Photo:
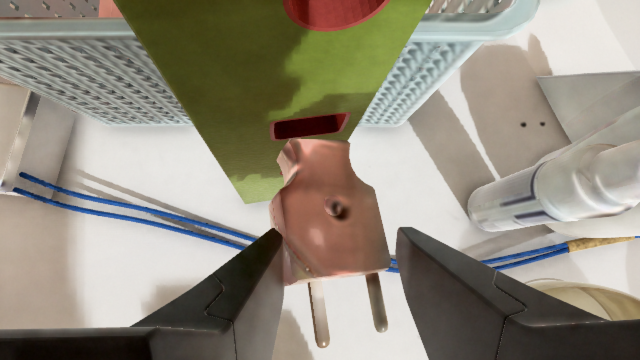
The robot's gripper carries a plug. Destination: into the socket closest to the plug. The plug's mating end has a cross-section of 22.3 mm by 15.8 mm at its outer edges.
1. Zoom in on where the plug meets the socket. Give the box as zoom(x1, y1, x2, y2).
zoom(180, 30, 510, 360)
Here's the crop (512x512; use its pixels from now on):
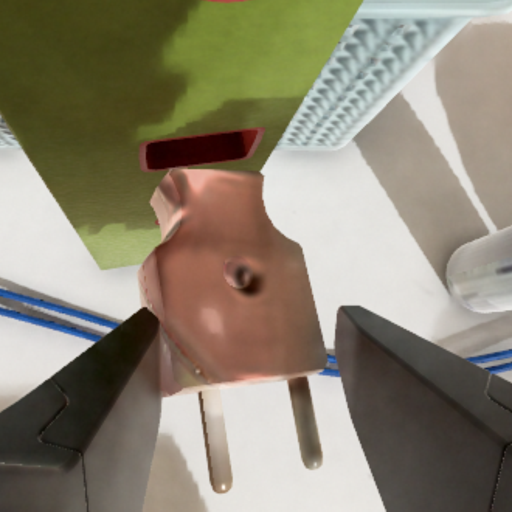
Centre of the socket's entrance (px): (200, 151)
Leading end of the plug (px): (205, 183)
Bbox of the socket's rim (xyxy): [145, 128, 260, 171]
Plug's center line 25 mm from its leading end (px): (224, 294)
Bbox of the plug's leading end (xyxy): [146, 163, 265, 199]
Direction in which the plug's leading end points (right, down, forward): [-0.17, -0.92, 0.36]
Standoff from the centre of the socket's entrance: 7.4 mm
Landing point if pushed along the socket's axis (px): (199, 150)
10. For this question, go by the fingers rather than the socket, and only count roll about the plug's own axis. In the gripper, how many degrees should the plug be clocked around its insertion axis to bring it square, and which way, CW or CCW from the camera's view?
19° CCW
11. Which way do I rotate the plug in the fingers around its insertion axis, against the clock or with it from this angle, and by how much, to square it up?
Against the clock, 19°
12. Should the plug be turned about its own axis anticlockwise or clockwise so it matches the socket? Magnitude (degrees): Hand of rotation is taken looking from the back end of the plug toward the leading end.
Anticlockwise, 16°
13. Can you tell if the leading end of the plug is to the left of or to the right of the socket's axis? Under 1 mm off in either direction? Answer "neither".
neither
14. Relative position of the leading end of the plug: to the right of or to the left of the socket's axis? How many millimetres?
Left, 0.2 mm
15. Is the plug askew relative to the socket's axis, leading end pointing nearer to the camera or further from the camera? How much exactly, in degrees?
Further, 10°
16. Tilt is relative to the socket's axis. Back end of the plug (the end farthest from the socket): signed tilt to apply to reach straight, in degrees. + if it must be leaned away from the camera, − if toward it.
10°
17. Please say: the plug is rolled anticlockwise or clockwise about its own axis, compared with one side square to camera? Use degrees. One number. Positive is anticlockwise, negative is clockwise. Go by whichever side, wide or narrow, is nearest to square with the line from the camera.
-24
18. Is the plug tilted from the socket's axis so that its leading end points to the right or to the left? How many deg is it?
0°
